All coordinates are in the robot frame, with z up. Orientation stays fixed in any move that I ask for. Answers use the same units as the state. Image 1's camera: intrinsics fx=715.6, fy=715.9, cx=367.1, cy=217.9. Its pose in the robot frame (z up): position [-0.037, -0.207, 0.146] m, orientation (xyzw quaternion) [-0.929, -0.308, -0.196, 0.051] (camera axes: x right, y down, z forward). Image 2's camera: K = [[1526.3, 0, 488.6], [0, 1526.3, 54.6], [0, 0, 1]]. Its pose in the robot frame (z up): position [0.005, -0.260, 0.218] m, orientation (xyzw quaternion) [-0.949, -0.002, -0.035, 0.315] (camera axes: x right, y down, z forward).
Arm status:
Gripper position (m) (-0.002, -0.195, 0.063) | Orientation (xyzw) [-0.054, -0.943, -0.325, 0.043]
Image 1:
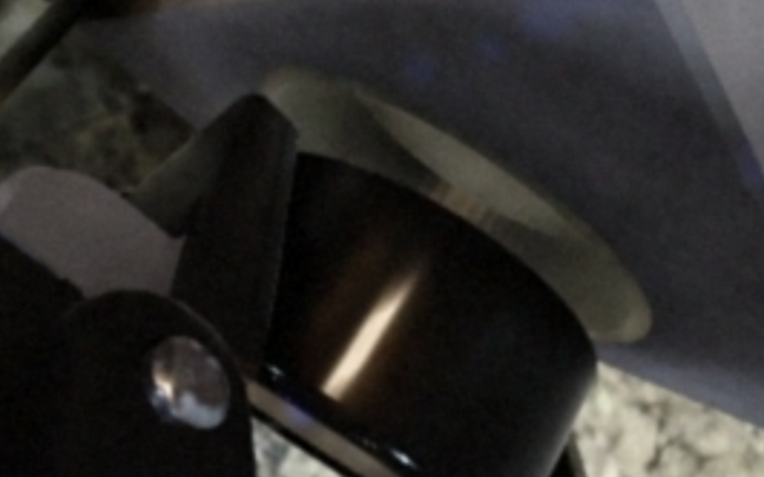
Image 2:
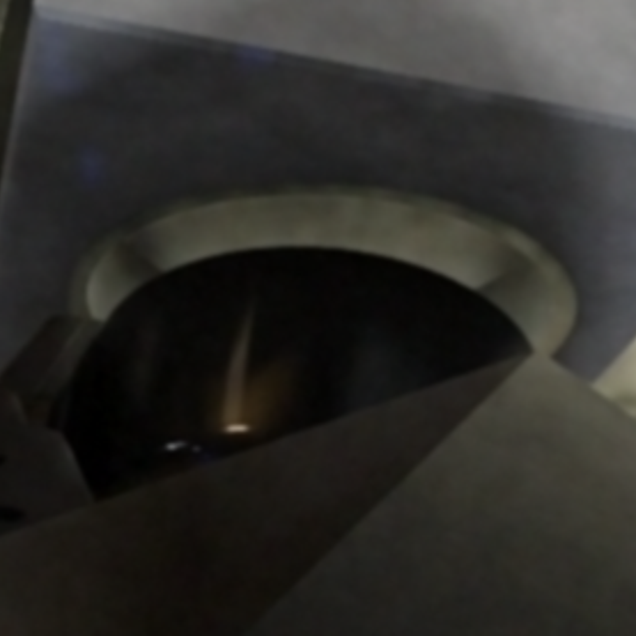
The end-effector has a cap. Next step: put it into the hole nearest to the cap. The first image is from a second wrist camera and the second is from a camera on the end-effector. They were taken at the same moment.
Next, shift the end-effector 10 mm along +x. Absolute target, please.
(0.008, -0.195, 0.063)
